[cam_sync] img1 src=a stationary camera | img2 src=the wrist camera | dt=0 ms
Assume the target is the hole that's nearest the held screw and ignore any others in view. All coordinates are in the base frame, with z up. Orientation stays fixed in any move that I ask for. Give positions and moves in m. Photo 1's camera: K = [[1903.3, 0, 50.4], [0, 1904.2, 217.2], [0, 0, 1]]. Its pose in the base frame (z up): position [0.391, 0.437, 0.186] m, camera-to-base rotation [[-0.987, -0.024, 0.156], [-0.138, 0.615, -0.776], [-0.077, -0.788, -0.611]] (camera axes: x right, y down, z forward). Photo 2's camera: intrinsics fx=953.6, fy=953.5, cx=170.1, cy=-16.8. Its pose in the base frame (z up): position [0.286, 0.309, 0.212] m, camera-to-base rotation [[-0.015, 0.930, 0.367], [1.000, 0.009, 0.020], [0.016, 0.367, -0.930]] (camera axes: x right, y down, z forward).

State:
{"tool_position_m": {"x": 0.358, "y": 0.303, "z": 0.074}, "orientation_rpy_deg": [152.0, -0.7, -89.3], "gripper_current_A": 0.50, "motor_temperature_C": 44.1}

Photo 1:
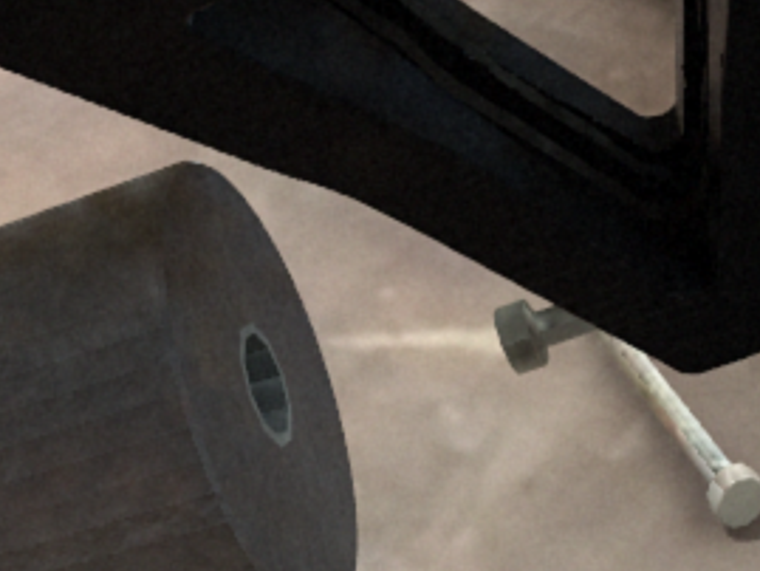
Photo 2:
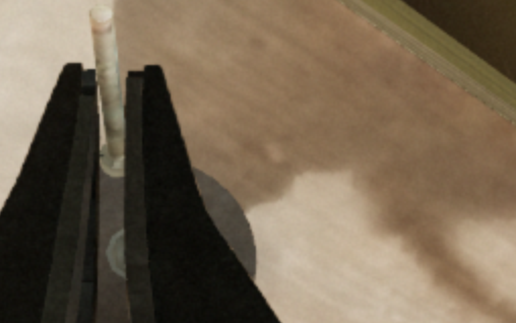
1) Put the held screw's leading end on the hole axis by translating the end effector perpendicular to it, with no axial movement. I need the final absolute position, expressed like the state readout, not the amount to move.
{"x": 0.360, "y": 0.306, "z": 0.079}
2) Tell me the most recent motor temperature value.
44.1 C
